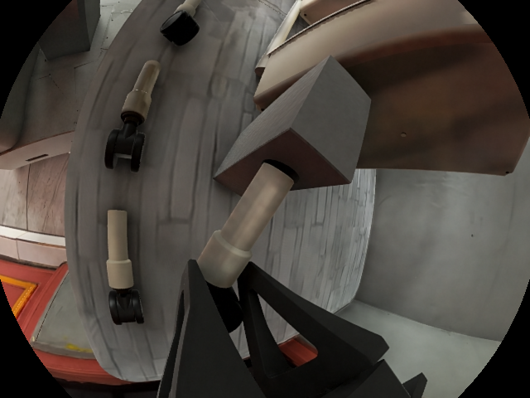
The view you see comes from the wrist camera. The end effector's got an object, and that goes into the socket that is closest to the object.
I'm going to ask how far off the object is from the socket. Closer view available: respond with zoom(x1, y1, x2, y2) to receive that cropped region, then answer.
zoom(140, 90, 400, 350)
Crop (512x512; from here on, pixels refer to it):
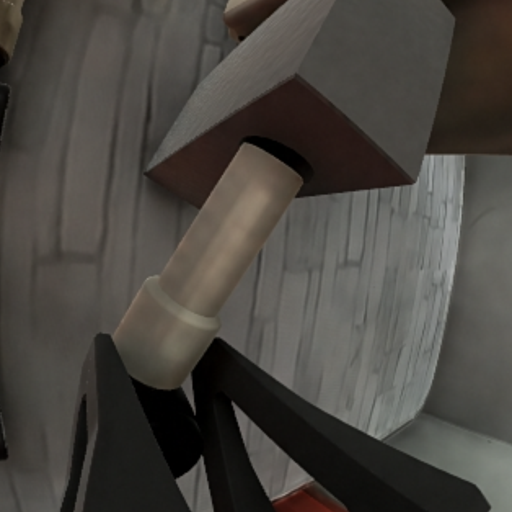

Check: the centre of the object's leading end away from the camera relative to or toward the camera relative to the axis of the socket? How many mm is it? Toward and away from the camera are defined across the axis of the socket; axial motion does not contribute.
toward, 7 mm

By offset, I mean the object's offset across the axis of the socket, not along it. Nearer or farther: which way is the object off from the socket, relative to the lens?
Nearer

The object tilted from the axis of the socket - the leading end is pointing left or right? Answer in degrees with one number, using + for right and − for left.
6

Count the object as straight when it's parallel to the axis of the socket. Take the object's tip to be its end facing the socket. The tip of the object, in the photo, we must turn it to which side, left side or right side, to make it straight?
left

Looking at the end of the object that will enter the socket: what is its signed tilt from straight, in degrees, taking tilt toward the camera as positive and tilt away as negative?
16°

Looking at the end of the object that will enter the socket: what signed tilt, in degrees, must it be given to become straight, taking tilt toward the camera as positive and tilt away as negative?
-16°

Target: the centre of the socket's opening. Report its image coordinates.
(276, 161)

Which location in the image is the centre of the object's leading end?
(273, 161)

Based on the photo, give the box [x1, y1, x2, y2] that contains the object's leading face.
[243, 141, 304, 181]

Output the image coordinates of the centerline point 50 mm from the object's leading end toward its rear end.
(157, 344)

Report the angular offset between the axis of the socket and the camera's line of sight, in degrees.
67 deg

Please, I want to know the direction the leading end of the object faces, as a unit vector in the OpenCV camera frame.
[0.54, -0.84, -0.04]

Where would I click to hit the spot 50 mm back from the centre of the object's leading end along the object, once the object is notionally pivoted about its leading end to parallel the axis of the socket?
(167, 374)

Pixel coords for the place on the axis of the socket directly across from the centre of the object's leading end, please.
(269, 173)

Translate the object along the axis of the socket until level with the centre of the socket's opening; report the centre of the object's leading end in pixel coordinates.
(280, 148)

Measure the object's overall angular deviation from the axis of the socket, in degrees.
17 deg
